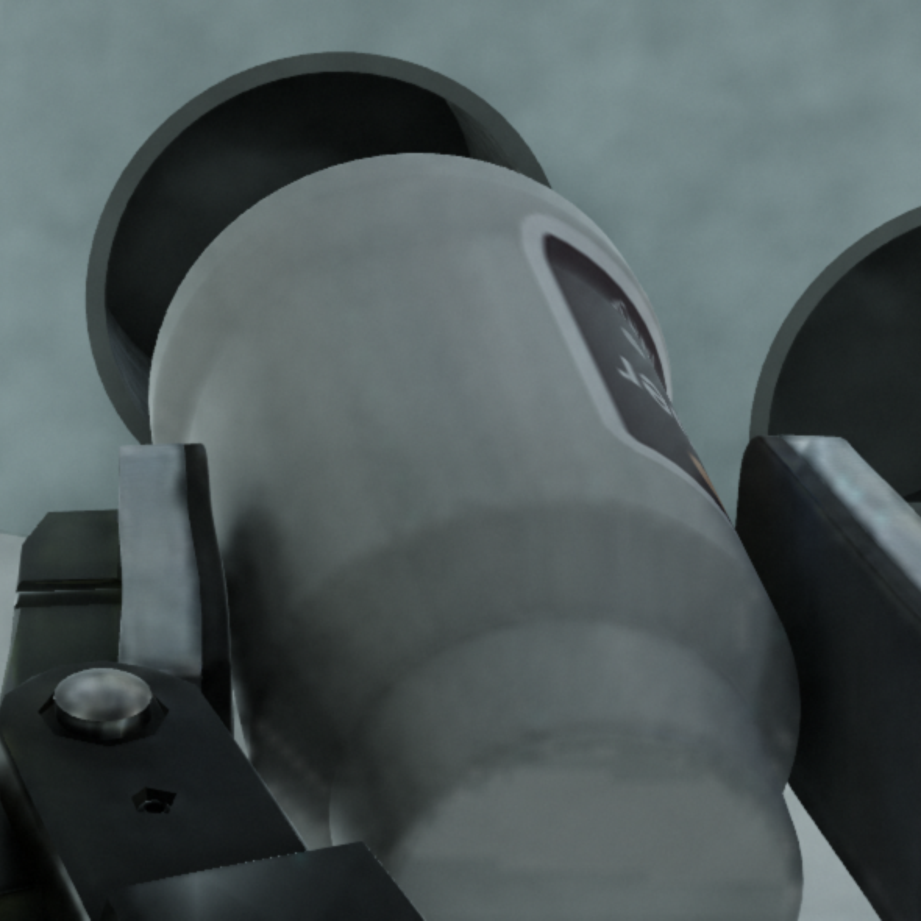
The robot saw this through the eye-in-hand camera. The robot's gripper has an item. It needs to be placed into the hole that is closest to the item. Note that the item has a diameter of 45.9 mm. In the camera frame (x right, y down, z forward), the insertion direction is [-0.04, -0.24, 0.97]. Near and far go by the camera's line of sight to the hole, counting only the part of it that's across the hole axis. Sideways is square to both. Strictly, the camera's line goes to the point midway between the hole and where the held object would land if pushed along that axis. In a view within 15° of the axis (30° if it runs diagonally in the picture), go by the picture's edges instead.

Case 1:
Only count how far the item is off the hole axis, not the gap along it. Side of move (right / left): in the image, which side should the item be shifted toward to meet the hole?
Left
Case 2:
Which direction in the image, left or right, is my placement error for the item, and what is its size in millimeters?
Right, 1.2 mm
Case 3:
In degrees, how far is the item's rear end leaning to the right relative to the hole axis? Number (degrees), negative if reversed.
-6.3
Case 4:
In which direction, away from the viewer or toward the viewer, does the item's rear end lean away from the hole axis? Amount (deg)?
Away, 4.4°
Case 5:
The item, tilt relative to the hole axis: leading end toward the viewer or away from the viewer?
Toward
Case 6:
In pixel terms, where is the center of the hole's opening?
(327, 292)
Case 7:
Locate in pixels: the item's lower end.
(398, 384)
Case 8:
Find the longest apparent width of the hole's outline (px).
451 px
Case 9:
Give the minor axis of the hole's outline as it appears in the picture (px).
421 px
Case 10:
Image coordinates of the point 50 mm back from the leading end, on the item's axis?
(505, 710)
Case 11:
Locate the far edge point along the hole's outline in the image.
(436, 469)
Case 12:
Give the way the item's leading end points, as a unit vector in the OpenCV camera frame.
[0.02, -0.36, 0.93]
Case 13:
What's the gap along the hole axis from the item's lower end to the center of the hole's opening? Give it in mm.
30.0 mm
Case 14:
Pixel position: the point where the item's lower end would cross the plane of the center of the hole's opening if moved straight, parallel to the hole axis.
(339, 289)
